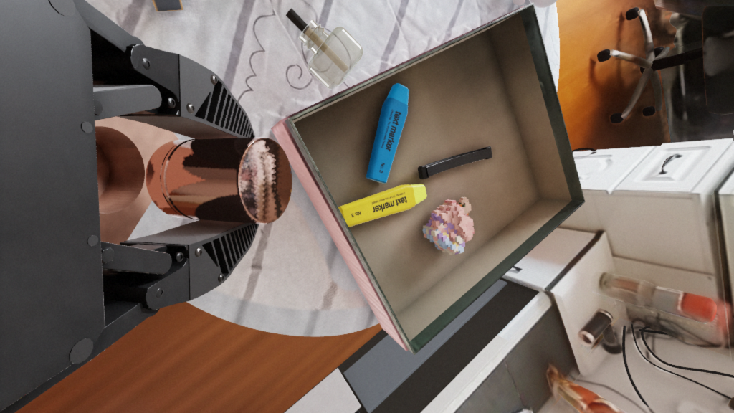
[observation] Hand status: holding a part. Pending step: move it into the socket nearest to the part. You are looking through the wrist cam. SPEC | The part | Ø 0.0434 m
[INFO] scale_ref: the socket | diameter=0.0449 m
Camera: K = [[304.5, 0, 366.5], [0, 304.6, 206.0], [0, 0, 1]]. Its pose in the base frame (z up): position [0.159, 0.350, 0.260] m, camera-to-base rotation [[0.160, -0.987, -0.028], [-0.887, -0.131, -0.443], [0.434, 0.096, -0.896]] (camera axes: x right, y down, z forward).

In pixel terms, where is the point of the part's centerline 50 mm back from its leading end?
(257, 181)
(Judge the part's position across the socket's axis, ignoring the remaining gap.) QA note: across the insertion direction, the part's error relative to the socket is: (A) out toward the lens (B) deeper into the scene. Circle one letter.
B
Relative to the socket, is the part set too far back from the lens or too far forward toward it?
Too far back from the lens, 13.9 mm.
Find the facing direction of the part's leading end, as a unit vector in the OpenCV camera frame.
[-0.95, -0.04, 0.32]
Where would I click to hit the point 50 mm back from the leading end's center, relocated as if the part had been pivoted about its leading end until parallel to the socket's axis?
(268, 183)
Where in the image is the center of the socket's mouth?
(108, 170)
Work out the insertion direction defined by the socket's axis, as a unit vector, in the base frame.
[-0.11, 0.83, -0.55]
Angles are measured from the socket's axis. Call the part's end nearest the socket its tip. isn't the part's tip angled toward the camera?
no
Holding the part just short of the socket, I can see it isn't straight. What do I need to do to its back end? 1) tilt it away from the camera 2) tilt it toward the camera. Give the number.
1
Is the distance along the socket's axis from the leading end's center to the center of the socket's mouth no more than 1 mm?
No
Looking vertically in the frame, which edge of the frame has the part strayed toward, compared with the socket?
The bottom edge
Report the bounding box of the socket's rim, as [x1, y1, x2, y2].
[59, 126, 144, 213]
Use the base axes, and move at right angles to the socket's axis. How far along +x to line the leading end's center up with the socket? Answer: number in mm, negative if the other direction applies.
2.2
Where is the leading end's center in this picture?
(183, 179)
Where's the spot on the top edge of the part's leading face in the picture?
(182, 140)
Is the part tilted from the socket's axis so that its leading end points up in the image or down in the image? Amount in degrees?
Down, 1.1°
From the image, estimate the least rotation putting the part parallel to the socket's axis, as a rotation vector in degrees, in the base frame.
[11, 1, -1]
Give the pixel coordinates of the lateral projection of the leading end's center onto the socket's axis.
(163, 172)
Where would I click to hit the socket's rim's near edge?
(59, 168)
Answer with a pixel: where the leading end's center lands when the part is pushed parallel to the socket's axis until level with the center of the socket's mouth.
(132, 177)
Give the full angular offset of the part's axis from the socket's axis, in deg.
11.1°
